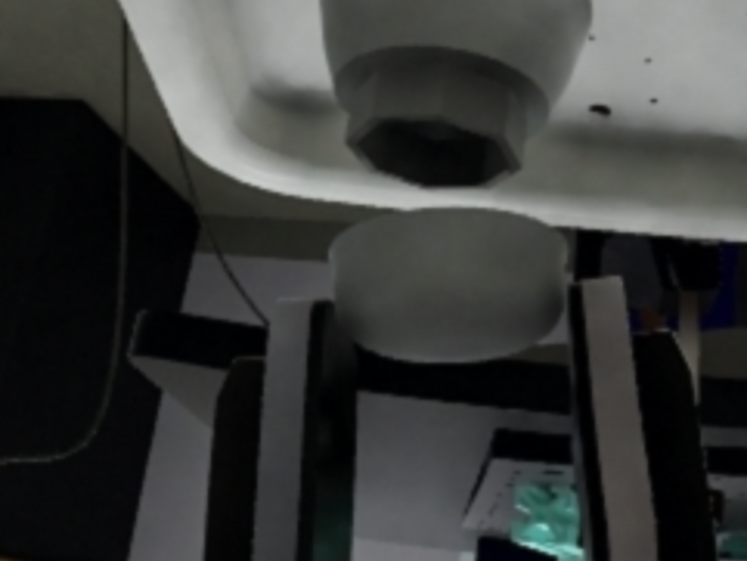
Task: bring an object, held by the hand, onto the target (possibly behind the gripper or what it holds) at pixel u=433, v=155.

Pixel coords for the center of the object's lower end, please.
(448, 257)

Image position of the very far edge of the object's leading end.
(442, 298)

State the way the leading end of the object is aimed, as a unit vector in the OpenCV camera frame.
[-0.02, -0.82, 0.57]

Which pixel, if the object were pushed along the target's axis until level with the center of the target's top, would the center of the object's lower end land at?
(462, 150)

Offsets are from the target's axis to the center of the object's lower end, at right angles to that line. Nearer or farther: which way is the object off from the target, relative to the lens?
Nearer

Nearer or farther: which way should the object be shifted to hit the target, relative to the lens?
Farther

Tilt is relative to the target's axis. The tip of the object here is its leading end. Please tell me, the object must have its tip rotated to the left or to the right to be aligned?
To the right.

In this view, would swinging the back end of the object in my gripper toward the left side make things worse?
No

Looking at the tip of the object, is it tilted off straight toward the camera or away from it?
Away

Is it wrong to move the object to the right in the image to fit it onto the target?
Yes
